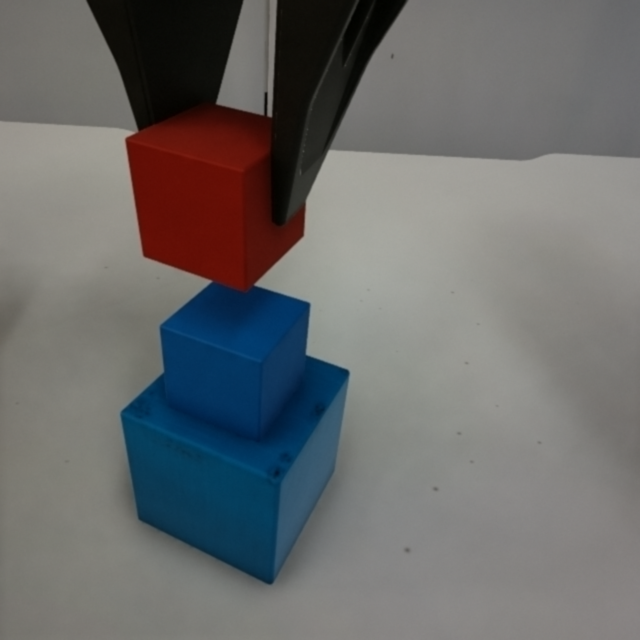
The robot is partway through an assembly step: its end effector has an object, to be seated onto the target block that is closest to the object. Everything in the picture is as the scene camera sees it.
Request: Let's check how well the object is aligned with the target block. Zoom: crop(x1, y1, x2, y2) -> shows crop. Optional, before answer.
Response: crop(30, 70, 390, 430)
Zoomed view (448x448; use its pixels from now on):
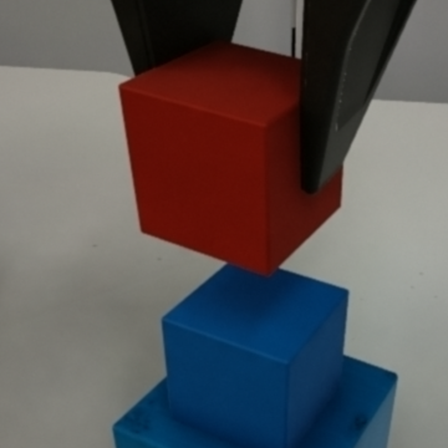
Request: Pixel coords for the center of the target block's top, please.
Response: [259, 301]
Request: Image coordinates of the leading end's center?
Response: [245, 219]
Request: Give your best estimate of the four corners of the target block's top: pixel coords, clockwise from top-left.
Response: [158, 317], [236, 253], [351, 288], [288, 362]
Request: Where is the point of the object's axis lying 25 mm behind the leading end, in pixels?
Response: [240, 97]
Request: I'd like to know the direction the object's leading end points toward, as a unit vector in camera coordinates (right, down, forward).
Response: [-0.07, 0.78, 0.62]
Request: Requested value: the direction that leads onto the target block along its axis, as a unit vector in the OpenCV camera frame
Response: [-0.08, 0.82, 0.57]
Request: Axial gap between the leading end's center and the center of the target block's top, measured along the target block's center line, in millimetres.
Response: 18.4 mm
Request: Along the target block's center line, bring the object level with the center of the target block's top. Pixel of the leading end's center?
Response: [246, 297]
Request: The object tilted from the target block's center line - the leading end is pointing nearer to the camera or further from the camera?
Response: Further
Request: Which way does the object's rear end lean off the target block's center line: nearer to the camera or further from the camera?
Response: Nearer
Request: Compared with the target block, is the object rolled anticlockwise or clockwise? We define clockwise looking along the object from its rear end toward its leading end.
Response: Clockwise
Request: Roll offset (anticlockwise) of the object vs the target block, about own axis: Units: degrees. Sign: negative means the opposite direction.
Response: -2
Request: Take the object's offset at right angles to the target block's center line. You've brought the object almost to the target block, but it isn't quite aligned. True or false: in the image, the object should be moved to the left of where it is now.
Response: False
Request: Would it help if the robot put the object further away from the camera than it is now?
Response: No
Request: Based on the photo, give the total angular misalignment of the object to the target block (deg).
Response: 4 degrees
